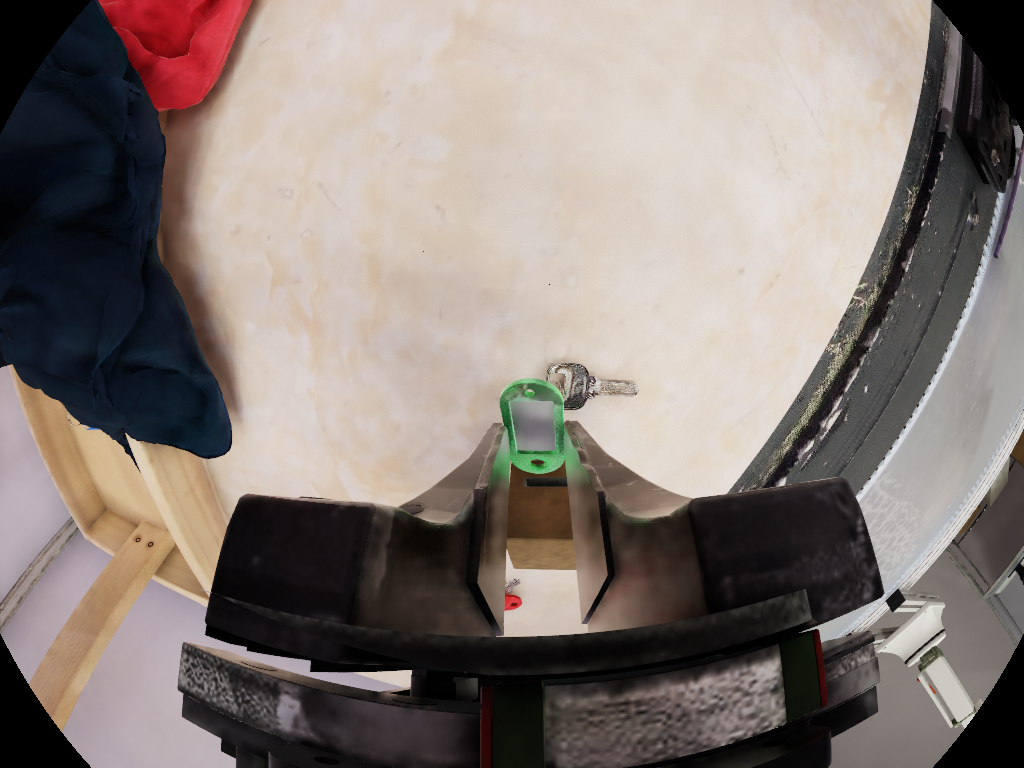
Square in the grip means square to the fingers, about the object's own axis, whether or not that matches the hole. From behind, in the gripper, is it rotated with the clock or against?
with

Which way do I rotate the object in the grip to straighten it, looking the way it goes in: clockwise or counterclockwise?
counterclockwise

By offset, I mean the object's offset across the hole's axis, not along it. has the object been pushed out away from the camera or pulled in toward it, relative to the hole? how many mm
pulled in toward the camera, 4.0 mm

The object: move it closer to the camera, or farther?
Farther

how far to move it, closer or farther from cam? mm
farther, 4.0 mm

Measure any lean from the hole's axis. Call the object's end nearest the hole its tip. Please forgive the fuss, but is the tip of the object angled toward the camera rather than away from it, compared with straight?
Yes

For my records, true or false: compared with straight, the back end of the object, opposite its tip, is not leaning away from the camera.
False

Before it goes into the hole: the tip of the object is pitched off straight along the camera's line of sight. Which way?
Toward the lens

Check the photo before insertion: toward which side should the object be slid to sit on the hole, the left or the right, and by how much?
The right, 5.4 mm
